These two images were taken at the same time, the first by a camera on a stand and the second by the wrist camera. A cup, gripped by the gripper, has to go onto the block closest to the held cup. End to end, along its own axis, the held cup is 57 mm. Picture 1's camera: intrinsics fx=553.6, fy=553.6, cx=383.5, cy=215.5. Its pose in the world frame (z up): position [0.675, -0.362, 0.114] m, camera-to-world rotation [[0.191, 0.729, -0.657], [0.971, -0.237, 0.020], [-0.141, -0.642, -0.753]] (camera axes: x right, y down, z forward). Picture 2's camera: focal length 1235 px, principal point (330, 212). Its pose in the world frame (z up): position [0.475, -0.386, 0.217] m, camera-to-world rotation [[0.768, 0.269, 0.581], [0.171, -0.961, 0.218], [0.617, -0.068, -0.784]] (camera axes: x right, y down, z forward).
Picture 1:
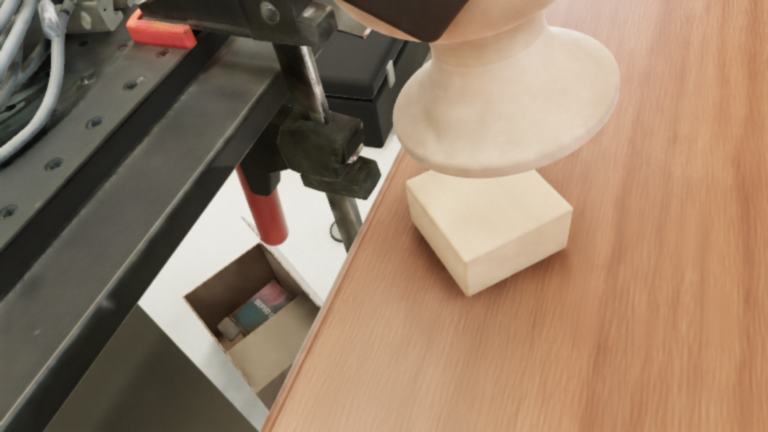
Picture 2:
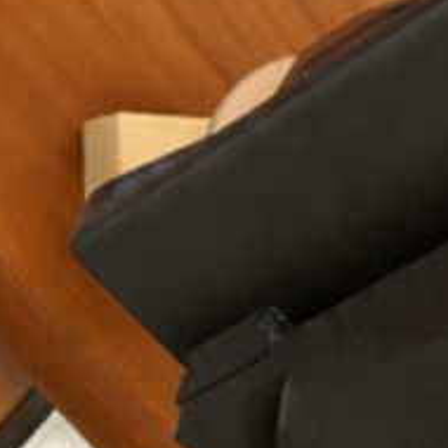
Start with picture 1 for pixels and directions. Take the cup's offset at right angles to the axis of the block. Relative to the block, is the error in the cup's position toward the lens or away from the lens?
Toward the lens
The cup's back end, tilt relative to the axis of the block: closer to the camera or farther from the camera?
farther
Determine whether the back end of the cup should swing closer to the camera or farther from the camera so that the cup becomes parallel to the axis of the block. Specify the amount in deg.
2° closer
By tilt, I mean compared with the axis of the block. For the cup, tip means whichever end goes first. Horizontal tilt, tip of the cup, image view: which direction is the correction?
Left
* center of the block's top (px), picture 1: (485, 193)
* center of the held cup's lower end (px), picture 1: (501, 104)
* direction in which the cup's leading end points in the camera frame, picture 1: [0.32, 0.66, 0.68]
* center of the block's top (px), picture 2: (188, 190)
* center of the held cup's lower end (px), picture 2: (304, 175)
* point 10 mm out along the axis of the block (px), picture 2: (217, 186)
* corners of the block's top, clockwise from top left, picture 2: (118, 110), (250, 120), (254, 265), (121, 267)
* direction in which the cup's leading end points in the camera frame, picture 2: [-0.50, -0.07, 0.86]
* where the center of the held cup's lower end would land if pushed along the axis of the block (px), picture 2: (212, 189)
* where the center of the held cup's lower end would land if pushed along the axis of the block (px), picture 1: (499, 206)
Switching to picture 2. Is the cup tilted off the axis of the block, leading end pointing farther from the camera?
yes
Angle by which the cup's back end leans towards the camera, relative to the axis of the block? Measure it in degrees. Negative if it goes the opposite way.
9
